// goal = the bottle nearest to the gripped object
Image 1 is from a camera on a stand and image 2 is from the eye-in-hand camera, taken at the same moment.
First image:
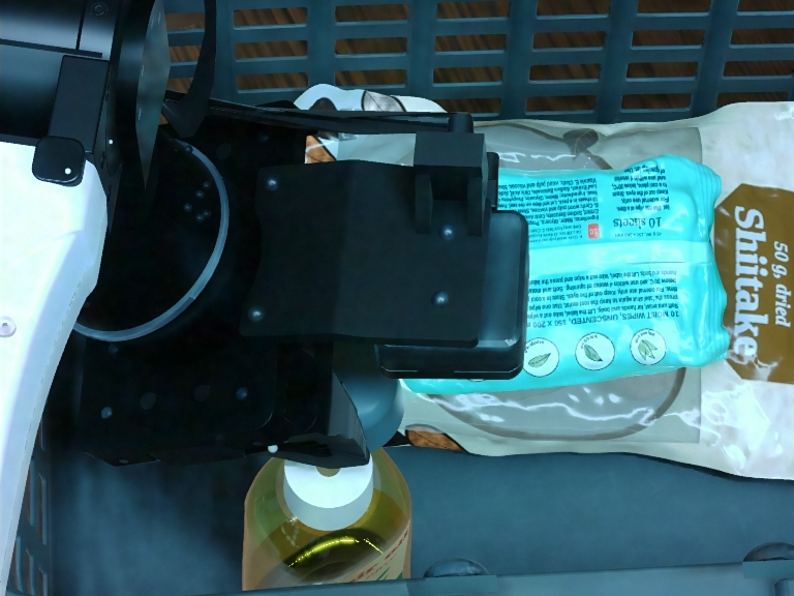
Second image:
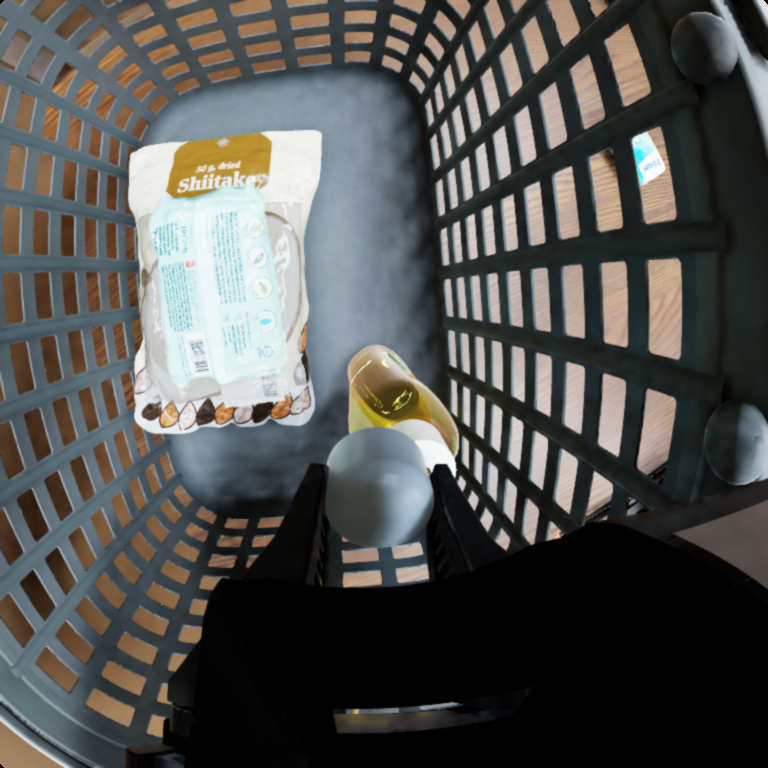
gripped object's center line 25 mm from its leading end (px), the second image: [381, 517]
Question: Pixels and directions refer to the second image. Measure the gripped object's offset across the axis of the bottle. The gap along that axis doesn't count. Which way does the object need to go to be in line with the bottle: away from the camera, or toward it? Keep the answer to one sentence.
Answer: It needs to go away from the camera.
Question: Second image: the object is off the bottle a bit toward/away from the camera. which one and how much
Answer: toward, 10.4 mm
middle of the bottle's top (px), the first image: [328, 464]
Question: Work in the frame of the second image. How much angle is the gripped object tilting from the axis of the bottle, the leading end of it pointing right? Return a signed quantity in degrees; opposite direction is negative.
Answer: 2
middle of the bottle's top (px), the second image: [420, 475]
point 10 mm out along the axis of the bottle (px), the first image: [328, 454]
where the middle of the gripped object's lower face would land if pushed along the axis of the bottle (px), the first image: [350, 413]
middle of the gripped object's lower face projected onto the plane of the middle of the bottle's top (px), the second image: [374, 461]
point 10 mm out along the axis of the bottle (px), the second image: [425, 488]
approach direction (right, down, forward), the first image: [-0.02, 0.37, 0.93]
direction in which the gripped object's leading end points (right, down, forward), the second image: [-0.08, -0.34, 0.94]
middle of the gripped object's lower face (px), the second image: [375, 470]
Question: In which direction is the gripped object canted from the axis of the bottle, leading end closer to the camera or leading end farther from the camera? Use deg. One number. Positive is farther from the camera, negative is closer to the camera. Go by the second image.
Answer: -6
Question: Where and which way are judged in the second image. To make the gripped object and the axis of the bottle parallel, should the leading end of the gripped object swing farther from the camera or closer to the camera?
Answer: farther
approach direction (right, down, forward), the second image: [-0.08, -0.23, 0.97]
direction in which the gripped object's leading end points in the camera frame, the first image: [0.09, 0.38, 0.92]
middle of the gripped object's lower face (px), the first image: [350, 406]
